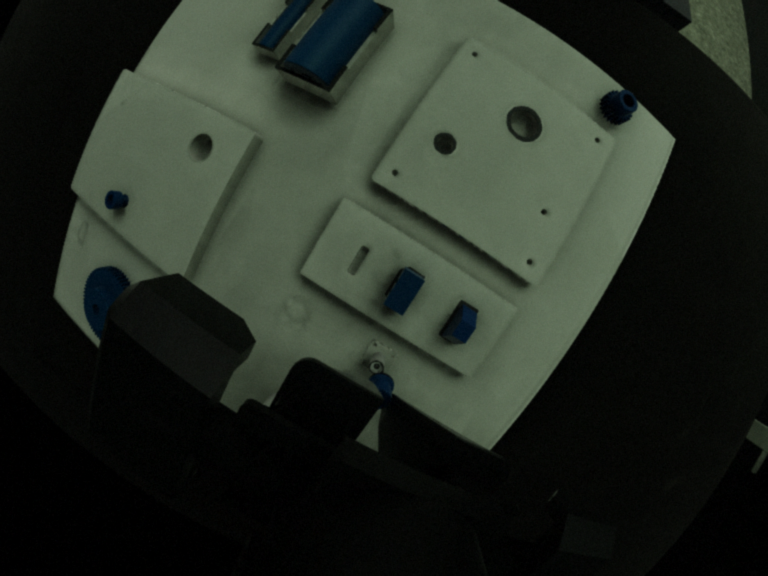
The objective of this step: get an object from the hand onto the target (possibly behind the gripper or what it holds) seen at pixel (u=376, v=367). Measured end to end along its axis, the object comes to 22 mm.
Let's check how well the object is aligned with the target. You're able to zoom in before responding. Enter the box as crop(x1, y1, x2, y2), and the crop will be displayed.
crop(350, 330, 450, 430)
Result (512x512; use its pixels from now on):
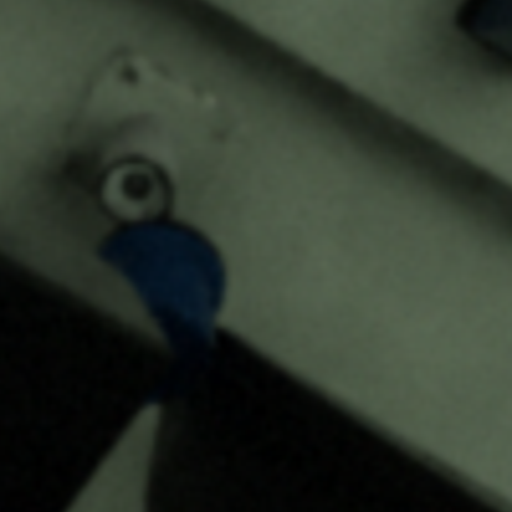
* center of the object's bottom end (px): (158, 273)
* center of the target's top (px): (134, 193)
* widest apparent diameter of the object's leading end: 137 px
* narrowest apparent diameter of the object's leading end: 113 px
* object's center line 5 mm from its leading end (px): (153, 298)
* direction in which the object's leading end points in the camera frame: [0.09, -0.28, 0.96]
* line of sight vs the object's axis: 33°
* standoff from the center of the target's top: 8.6 mm
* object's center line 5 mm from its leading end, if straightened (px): (155, 293)
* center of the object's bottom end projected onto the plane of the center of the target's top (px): (164, 241)
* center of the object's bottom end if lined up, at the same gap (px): (127, 223)
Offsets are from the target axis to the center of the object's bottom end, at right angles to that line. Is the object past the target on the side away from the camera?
Yes
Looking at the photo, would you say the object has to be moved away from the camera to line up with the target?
No
